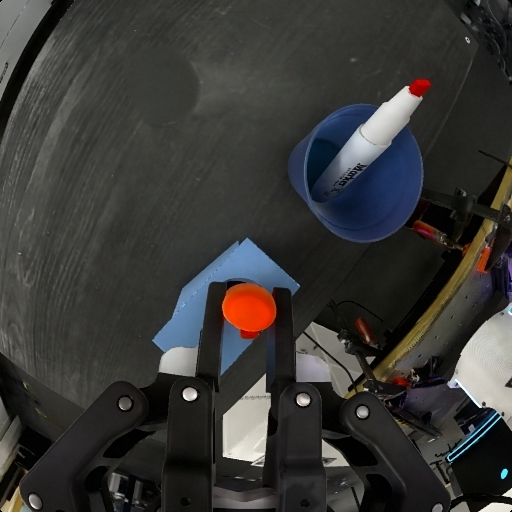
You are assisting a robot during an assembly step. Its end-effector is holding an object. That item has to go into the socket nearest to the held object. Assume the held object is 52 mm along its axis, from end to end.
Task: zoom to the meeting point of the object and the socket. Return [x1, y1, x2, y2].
[170, 250, 290, 370]
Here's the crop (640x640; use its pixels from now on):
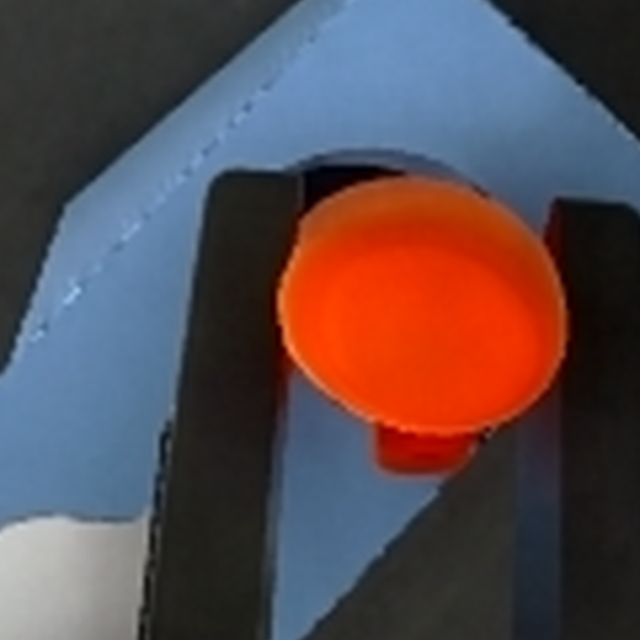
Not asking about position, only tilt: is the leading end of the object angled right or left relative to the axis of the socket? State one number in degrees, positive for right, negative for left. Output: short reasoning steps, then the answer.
Leading end at (403, 272)
50 mm back along its center line: (433, 344)
If it were straight, that would be at (504, 292)
The difference has a component of 70.4 px left
At about 16.99 px/mm, that's 70.4 / 16.99 = 4.1 mm
Its tail end leans asin(4.1 / 50) = 5° that way, so its leading end points right
Answer: +5
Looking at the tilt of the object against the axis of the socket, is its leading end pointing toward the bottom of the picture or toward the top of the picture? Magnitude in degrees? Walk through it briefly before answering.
Leading end at (403, 272)
50 mm back along its center line: (433, 344)
If it were straight, that would be at (504, 292)
The difference has a component of 51.4 px toward the bottom of the picture
At about 17.06 px/mm, that's 51.4 / 17.06 = 3.0 mm
Its tail end leans asin(3.0 / 50) = 3° that way, so its leading end points toward the top of the picture
Answer: 3° up
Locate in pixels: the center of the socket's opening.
(368, 264)
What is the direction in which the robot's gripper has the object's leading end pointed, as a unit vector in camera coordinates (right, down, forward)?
[-0.08, 0.10, 0.99]
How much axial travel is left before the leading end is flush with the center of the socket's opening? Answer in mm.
Unclear from nearly end-on: roughly 0 to 10 mm. A side view would settle it.
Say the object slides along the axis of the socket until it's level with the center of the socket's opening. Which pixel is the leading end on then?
(402, 272)
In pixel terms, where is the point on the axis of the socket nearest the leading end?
(370, 264)
